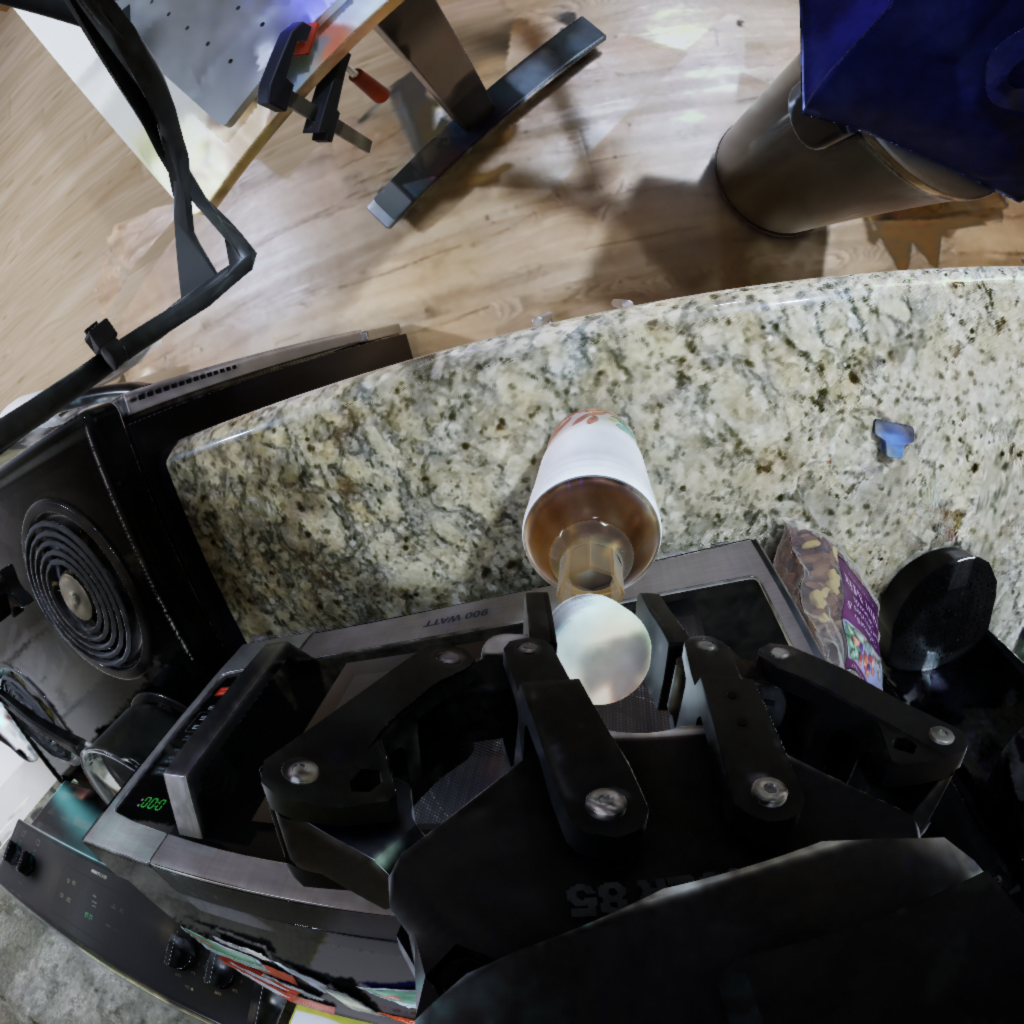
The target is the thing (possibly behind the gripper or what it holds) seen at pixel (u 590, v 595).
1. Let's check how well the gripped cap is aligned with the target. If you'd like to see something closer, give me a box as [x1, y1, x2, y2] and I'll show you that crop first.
[430, 520, 670, 760]
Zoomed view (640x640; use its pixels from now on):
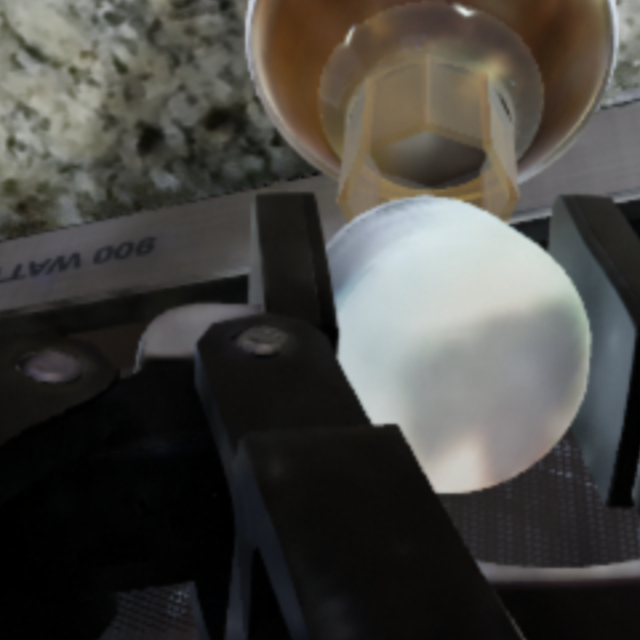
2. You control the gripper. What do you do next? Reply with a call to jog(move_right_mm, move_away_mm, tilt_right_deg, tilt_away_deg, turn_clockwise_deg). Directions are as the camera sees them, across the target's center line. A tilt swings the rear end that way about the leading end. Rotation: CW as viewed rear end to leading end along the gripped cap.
jog(0.4, 0.3, -9, 22, 0)
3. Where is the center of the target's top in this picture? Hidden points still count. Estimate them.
(428, 200)
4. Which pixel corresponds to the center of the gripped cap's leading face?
(422, 318)
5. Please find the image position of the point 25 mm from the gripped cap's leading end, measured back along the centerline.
(457, 378)
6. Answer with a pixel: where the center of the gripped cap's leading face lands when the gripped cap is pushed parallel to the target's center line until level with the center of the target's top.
(425, 198)
